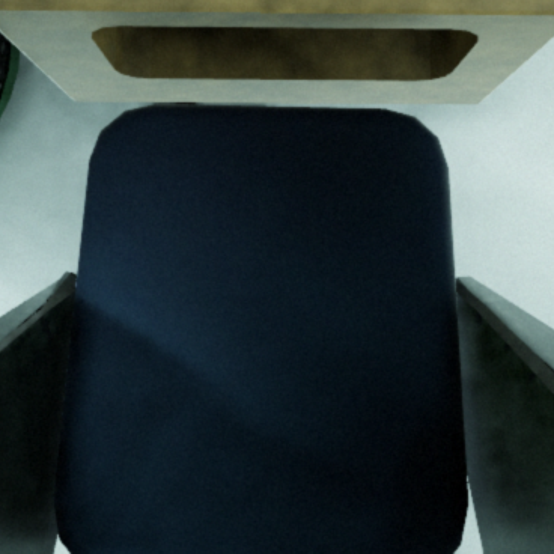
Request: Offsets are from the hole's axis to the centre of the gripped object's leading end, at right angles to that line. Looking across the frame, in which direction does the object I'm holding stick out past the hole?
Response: To the left.
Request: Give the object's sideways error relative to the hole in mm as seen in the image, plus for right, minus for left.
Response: -3 mm
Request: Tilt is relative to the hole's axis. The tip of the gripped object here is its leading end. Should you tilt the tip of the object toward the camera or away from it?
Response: toward
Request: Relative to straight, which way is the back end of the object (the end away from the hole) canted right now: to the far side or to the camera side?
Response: Camera side
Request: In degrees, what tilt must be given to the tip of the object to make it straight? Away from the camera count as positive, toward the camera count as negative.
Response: -11°
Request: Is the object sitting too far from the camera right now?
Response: Yes
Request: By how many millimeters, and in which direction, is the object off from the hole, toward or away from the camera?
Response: 8 mm away from the camera
